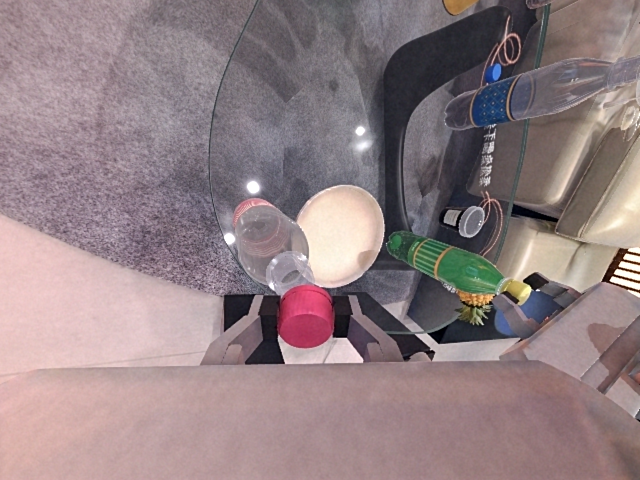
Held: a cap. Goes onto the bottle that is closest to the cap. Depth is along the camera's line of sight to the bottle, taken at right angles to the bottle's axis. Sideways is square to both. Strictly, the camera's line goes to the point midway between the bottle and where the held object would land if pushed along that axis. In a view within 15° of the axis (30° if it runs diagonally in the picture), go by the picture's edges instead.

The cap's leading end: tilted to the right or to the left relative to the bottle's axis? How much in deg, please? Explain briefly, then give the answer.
Leading end at [306, 304]
10 mm back along its center line: [306, 317]
If it were straight, that would be at [312, 314]
The difference has a component of 7.1 px to the left
At about 1.82 px/mm, that's 7.1 / 1.82 = 3.9 mm
Its back end leans asin(3.9 / 10) = 23° that way, so its leading end points to the right
=> 23° right

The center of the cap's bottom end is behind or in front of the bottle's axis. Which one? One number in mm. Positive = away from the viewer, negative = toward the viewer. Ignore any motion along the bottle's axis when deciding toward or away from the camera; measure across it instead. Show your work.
Leading end at [306, 304], bottle at [296, 284]
Gap along the axis ≈ 11.3 mm
Pushed straight on, it lands at [300, 294]
Its miss has a component of 10.3 px away from the viewer
Scale that way ≈ 1.25 px/mm
Offset = 10.3 / 1.25 = 8.2 mm
=> 8.2
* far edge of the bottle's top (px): [304, 298]
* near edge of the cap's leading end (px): [295, 286]
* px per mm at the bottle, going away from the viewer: 1.3
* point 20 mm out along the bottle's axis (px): [307, 302]
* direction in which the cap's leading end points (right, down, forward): [-0.05, -0.47, 0.88]
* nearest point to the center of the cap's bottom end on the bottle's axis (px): [302, 294]
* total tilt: 23°
